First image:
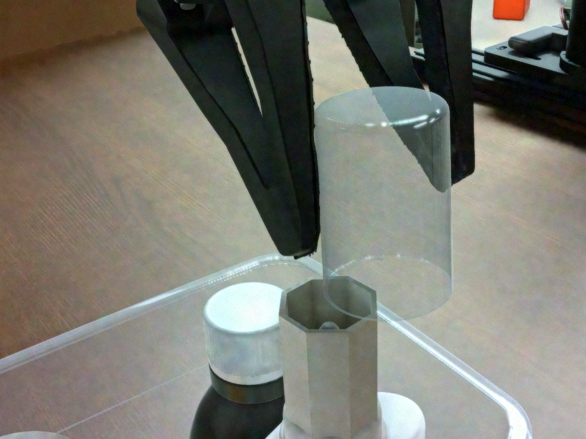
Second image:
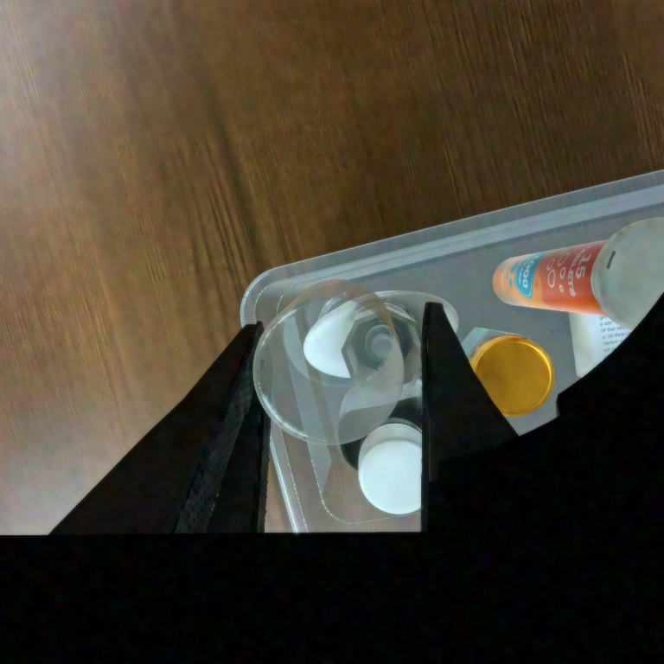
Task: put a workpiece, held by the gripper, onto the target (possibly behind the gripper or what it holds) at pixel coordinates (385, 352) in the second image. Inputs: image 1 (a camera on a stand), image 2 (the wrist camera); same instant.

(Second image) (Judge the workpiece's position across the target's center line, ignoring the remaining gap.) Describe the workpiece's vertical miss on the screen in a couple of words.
Too far up
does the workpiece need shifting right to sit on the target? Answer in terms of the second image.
yes
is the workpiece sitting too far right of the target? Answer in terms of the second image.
no
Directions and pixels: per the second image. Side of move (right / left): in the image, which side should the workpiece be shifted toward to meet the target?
Right
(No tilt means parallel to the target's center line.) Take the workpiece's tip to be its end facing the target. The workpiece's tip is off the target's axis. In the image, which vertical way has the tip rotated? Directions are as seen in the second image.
Up
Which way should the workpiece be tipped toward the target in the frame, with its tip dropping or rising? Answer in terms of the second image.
dropping
